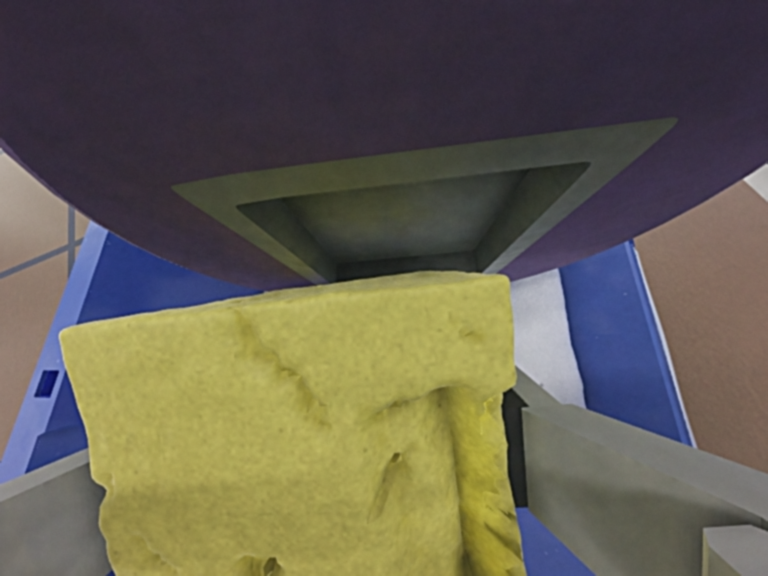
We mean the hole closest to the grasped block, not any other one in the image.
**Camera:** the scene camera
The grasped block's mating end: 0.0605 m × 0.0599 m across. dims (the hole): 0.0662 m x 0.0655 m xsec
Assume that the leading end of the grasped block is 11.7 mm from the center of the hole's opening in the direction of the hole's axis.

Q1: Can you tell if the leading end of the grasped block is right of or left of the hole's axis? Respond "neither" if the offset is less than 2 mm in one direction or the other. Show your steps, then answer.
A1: Leading end at (332, 284), hole at (404, 255)
Gap along the axis ≈ 11.7 mm
Pushed straight in, it lands at (332, 242)
Its miss has a component of 70.5 px left
Scale that way ≈ 3.39 px/mm
Offset = 70.5 / 3.39 = 20.8 mm
Final answer: left

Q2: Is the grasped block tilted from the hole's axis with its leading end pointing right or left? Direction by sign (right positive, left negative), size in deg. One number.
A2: -5

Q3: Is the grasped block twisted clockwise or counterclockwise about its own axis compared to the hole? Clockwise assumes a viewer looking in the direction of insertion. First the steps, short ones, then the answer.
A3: Across its leading end, its midline runs from (222, 298) to (450, 268)
Matched to the hole, that would run from (224, 297) to (450, 268)
So it's rolled about 2° clockwise
Final answer: clockwise

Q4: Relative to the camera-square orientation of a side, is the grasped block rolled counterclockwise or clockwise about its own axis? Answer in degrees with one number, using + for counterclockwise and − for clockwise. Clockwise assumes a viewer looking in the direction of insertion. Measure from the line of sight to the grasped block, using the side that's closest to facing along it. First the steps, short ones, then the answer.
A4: Across its leading end, its midline runs from (222, 298) to (450, 268)
Square to the camera, that would run from (199, 302) to (438, 269)
So it's rolled about 16° counterclockwise
Final answer: +16

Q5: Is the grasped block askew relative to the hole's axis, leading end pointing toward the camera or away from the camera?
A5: toward

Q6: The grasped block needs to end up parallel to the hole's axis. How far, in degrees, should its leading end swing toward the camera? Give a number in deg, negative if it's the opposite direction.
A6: -19

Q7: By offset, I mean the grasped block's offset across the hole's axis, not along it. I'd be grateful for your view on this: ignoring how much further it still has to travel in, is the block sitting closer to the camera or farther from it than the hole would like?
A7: closer

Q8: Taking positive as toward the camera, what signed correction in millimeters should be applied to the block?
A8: -10.7 mm
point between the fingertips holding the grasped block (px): (348, 403)
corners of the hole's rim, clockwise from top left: (229, 203), (599, 158), (478, 277), (336, 288)
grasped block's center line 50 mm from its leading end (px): (359, 466)
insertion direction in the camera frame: [-0.06, -0.97, 0.26]
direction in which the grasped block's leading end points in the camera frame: [-0.13, -0.99, -0.07]
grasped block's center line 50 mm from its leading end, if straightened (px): (332, 525)
